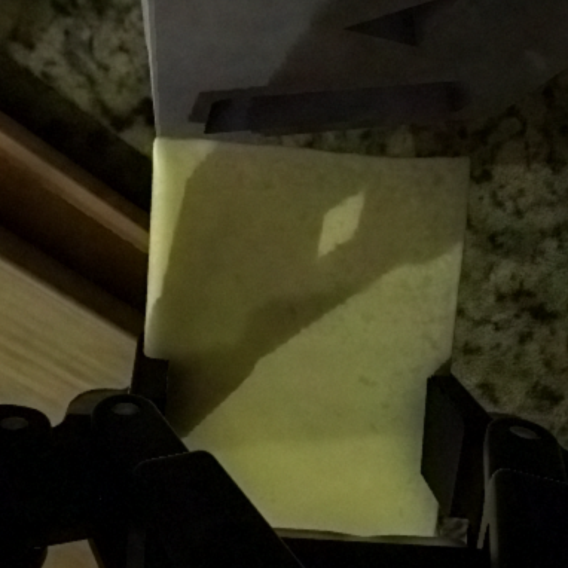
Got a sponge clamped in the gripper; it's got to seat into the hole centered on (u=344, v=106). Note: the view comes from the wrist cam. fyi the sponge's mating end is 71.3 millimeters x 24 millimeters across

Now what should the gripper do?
Tilt the sponge's back end 12° right and 10° towards the camera, pivoting on its leading end. Move the sponge 10.9 mm right and 18.3 mm away from the camera. Then push it straight in.
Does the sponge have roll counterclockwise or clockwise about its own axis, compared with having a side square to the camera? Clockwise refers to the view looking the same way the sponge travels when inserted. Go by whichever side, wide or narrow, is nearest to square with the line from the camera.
Clockwise
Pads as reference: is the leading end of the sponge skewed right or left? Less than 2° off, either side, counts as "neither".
neither
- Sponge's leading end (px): (305, 148)
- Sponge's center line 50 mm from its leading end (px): (289, 359)
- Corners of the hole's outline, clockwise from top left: (210, 100), (503, 75), (457, 112), (204, 134)
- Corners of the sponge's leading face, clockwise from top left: (154, 134), (473, 155), (433, 161), (158, 142)
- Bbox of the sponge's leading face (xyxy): [154, 134, 473, 161]
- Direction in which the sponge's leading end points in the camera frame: [0.06, -1.00, -0.05]
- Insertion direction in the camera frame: [-0.10, -0.98, 0.17]
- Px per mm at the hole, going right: 3.9
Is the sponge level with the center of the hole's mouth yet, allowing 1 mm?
No
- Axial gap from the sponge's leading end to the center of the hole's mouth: 14.5 mm
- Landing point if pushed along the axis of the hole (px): (297, 90)
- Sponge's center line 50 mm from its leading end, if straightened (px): (335, 366)
